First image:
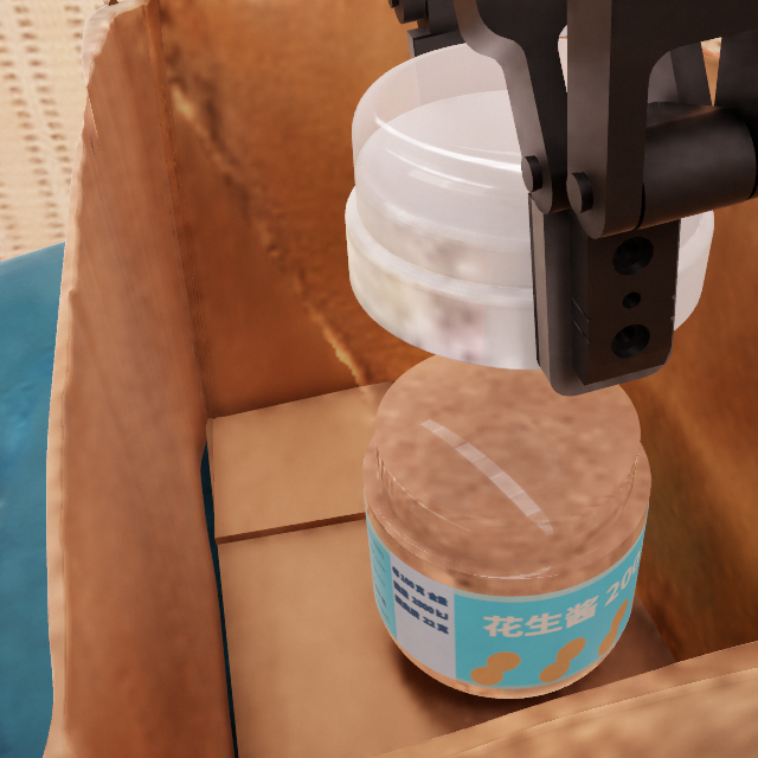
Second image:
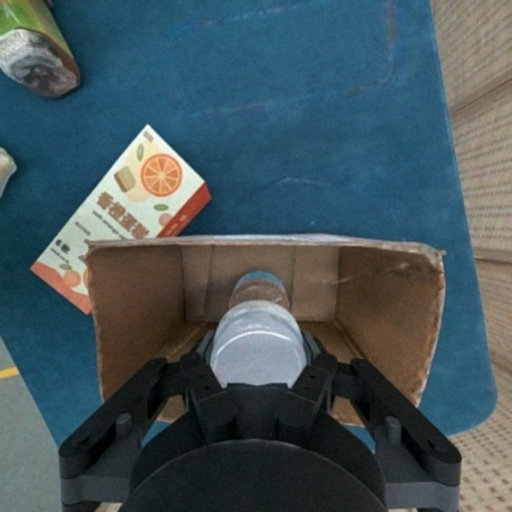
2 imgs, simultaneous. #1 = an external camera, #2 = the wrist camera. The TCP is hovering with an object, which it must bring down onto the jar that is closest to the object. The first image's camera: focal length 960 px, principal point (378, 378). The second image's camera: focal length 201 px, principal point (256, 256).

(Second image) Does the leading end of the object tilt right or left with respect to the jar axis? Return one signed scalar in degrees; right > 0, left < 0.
0
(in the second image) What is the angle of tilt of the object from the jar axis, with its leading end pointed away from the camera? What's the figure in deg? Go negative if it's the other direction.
-1
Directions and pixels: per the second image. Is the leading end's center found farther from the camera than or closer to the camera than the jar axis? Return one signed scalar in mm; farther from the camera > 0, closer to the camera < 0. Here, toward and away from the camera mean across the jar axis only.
+2.6
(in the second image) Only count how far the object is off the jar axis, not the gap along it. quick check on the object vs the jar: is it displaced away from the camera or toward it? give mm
away from the camera, 2.6 mm
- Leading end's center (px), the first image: (522, 264)
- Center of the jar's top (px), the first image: (505, 421)
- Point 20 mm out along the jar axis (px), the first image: (507, 353)
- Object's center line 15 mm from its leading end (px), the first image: (525, 198)
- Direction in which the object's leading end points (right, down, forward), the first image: [0.04, 0.78, 0.62]
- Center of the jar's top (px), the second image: (259, 315)
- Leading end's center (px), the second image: (258, 339)
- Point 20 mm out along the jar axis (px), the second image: (259, 324)
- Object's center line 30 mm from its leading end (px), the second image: (258, 364)
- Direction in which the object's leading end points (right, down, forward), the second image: [0.01, -0.16, 0.99]
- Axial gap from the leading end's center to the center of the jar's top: 42.7 mm
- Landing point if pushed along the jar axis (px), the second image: (258, 317)
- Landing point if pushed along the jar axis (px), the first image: (516, 420)
